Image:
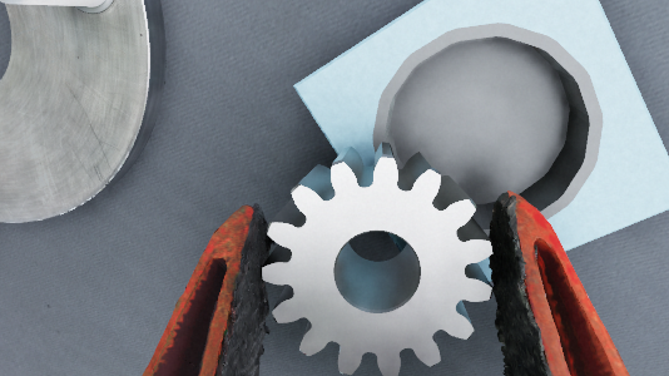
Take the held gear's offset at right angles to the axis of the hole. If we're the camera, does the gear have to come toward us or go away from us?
toward us
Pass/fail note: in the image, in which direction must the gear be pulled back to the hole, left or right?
Right
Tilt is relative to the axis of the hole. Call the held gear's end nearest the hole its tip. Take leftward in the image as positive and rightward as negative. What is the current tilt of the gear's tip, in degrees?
7°
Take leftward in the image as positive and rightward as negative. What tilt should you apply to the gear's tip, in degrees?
-7°
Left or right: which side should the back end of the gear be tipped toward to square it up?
Left
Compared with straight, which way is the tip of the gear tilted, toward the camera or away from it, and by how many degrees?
Away from the camera, 11°
